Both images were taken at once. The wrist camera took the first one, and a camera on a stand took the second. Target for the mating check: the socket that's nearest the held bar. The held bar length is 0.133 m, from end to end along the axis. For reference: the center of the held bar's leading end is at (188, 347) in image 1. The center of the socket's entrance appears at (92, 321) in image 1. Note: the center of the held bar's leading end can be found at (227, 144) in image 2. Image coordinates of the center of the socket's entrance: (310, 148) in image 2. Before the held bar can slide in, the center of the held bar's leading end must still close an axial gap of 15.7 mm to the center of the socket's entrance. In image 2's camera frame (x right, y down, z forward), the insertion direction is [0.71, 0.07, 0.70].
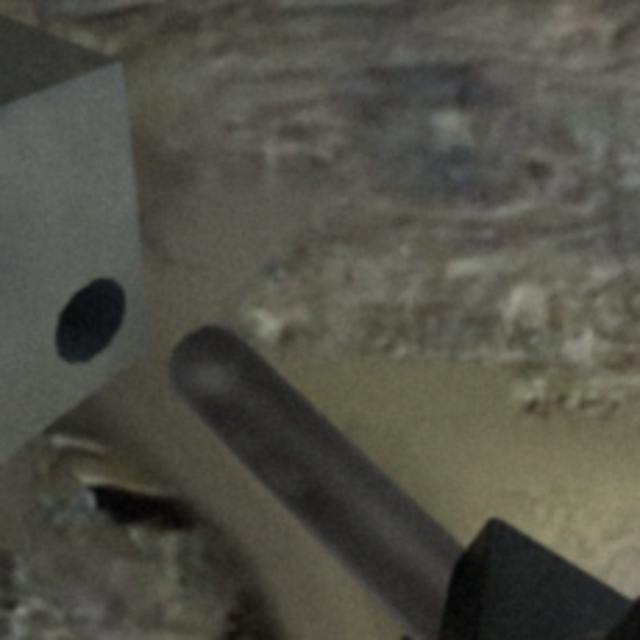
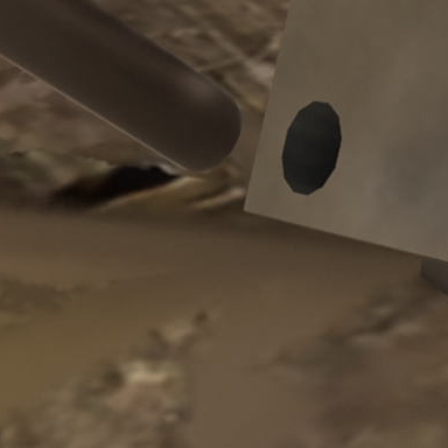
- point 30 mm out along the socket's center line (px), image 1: (258, 408)
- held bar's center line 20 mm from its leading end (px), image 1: (280, 434)
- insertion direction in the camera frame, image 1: [-0.86, -0.42, 0.29]
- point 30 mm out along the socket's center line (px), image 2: (141, 97)
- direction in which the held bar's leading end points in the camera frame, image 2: [0.68, 0.33, 0.66]
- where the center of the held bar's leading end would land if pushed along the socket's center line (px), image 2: (312, 168)
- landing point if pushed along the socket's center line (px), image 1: (105, 304)
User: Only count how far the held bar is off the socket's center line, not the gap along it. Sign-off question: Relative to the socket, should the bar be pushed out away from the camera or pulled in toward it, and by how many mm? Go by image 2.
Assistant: Out away from the camera, 1.6 mm
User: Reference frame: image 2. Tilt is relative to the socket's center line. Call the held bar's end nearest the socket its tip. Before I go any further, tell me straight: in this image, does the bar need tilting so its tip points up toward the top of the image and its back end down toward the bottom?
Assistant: Yes
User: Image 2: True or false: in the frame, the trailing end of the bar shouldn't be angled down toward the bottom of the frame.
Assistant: False
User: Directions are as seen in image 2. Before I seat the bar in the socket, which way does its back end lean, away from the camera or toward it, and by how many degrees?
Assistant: Away from the camera, by 5 degrees.
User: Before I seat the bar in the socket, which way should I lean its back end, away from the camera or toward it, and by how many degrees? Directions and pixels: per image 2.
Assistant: Toward the camera, by 5 degrees.
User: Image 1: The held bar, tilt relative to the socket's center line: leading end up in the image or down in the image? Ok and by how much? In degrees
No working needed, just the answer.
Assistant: 14° up
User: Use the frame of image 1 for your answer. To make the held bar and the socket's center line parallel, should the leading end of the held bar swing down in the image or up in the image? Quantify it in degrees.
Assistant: 14° down
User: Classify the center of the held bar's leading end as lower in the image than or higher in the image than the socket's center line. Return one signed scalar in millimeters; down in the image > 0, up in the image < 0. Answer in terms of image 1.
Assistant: -3.1
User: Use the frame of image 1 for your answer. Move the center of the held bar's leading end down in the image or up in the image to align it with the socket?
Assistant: down
